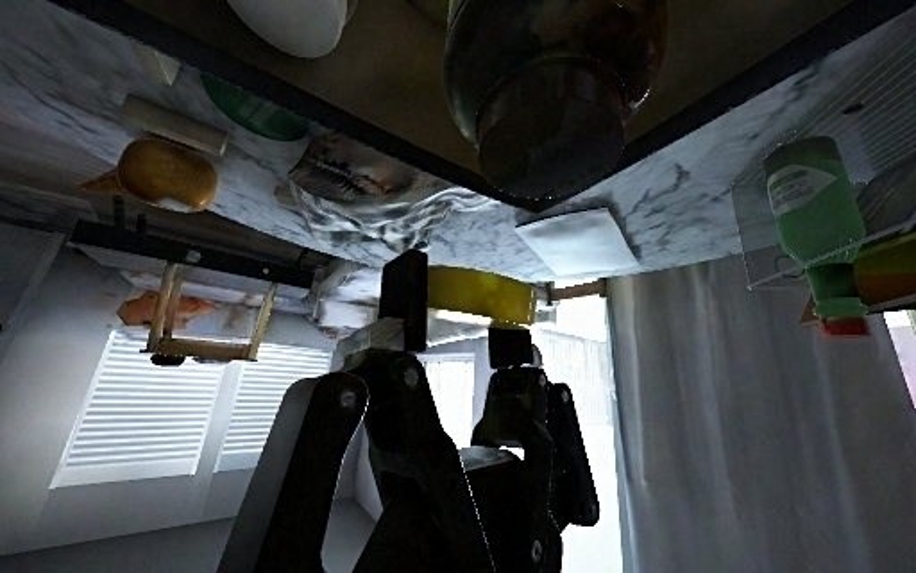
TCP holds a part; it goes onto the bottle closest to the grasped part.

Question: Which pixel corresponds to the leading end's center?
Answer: [470, 284]

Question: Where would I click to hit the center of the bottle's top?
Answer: [546, 160]

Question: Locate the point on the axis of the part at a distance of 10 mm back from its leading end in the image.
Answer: [466, 307]

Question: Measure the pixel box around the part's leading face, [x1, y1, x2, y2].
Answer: [404, 264, 537, 299]

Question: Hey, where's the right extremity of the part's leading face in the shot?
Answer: [537, 294]

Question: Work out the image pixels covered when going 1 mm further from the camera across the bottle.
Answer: 2.0

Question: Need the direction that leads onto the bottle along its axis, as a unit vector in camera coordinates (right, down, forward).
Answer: [0.07, -0.95, 0.29]

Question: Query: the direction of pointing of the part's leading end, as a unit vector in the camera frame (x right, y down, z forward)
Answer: [0.17, -0.97, 0.19]

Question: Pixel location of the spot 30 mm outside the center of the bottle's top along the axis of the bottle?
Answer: [548, 235]

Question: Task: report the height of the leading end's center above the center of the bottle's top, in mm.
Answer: 38.8

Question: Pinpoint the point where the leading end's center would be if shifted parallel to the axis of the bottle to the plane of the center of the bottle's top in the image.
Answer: [474, 205]

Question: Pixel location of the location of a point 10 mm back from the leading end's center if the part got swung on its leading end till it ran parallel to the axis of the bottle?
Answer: [468, 307]

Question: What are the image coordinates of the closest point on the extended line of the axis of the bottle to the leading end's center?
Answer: [549, 259]

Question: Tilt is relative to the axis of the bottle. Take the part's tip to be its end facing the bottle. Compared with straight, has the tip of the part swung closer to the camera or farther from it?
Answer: closer

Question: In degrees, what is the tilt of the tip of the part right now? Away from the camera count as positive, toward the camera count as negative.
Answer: -5°

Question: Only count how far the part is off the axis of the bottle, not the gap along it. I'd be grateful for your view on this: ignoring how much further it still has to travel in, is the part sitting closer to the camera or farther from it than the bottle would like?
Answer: farther

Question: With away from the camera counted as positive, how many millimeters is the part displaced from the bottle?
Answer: 28.6 mm

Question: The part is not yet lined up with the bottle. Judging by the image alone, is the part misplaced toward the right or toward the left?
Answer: Toward the left

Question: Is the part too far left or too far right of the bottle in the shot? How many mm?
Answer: Left, 28.8 mm

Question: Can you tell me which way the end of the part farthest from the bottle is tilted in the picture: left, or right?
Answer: Left

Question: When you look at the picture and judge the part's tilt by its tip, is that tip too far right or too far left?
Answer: The tip is too far right.

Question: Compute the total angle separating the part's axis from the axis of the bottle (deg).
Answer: 8
